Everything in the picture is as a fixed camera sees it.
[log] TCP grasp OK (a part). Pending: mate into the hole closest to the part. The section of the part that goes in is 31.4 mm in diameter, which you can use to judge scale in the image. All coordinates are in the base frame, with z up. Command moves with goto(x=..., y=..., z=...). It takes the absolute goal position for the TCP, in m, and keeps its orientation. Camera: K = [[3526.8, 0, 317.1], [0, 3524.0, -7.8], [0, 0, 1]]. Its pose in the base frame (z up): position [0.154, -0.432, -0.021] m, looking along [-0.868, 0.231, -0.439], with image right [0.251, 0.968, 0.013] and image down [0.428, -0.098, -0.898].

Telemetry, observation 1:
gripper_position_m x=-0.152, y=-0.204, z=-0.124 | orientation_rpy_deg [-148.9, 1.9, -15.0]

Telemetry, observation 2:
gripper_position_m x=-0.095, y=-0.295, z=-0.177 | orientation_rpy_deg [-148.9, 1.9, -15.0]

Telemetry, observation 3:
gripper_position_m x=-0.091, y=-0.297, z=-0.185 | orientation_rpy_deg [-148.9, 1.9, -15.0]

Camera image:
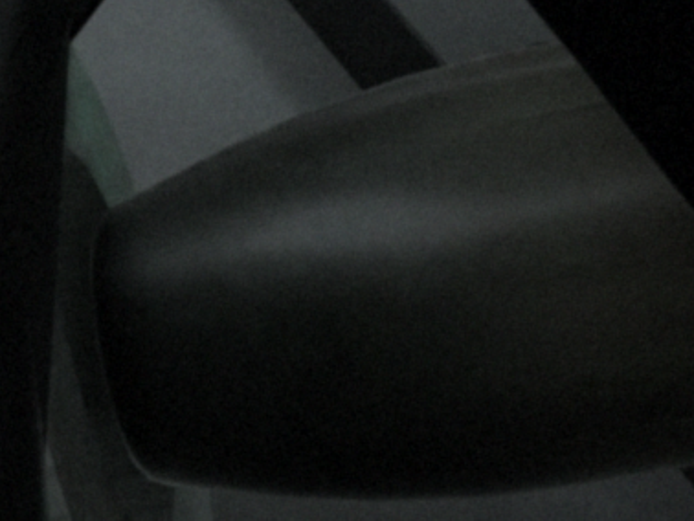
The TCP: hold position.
goto(x=-0.091, y=-0.297, z=-0.185)

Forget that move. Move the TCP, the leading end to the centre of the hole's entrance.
goto(x=-0.094, y=-0.297, z=-0.186)

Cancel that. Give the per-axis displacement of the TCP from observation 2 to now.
x=0.004, y=-0.002, z=-0.008
